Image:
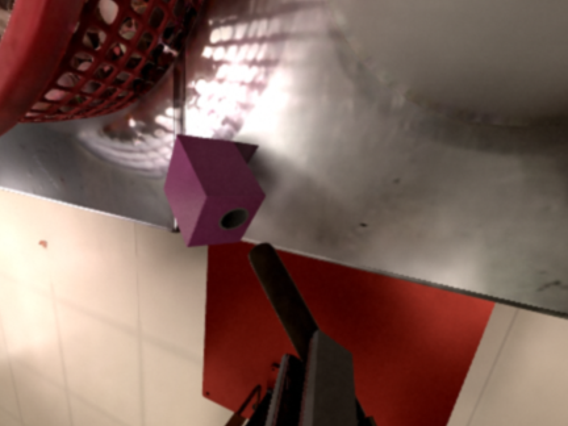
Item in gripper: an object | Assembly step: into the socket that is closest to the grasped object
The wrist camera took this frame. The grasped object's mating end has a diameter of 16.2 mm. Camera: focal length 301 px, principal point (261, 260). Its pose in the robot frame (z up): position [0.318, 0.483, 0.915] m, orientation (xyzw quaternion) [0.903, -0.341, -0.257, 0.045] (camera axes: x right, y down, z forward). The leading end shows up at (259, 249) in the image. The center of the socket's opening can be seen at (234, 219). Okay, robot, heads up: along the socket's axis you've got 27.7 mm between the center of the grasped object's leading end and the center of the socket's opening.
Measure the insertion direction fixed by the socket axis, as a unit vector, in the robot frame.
[0.00, 0.92, -0.39]
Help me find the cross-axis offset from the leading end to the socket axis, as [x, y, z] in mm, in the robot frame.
[-5.3, 0.4, 0.9]
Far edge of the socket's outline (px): (237, 225)
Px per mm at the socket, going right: 1.6
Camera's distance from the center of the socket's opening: 18.9 cm
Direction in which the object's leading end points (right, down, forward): [-0.42, -0.79, 0.44]
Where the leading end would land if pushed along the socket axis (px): (240, 213)
